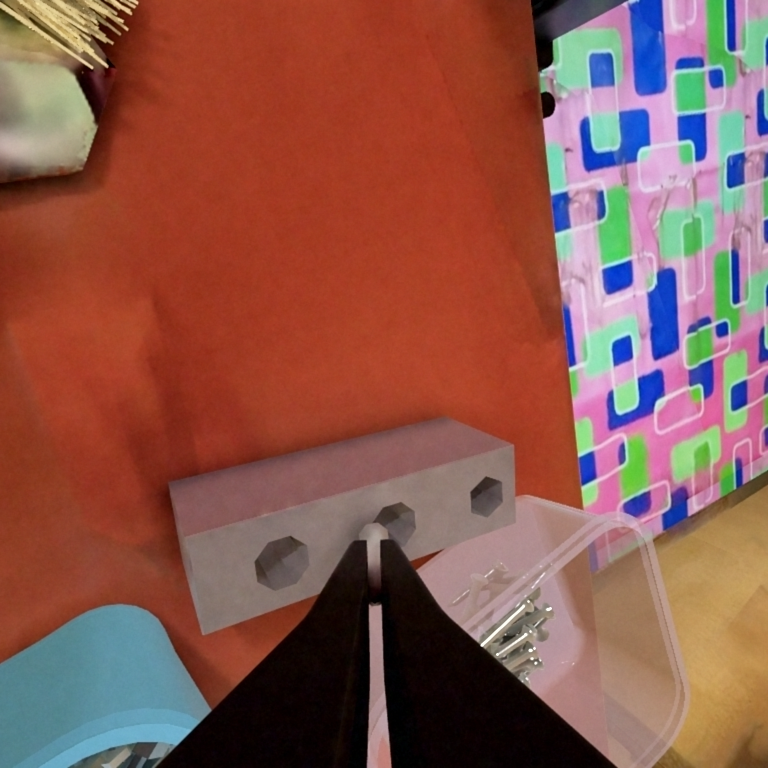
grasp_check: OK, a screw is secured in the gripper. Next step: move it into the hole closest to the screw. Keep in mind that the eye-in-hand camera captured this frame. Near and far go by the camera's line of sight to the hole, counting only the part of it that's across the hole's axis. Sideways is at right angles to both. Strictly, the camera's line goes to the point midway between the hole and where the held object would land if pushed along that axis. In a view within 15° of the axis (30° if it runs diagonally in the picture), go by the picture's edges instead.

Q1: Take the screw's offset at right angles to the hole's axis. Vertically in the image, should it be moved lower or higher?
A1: Higher

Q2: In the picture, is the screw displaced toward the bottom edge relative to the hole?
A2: Yes

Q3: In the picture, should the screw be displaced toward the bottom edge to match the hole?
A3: No

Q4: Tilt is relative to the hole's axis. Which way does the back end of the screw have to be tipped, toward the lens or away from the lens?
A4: Away from the lens

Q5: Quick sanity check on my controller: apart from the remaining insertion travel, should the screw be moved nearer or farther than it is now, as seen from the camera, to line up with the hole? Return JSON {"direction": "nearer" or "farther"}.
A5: {"direction": "farther"}

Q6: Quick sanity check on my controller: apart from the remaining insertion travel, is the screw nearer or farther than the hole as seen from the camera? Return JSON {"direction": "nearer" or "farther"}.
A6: {"direction": "nearer"}
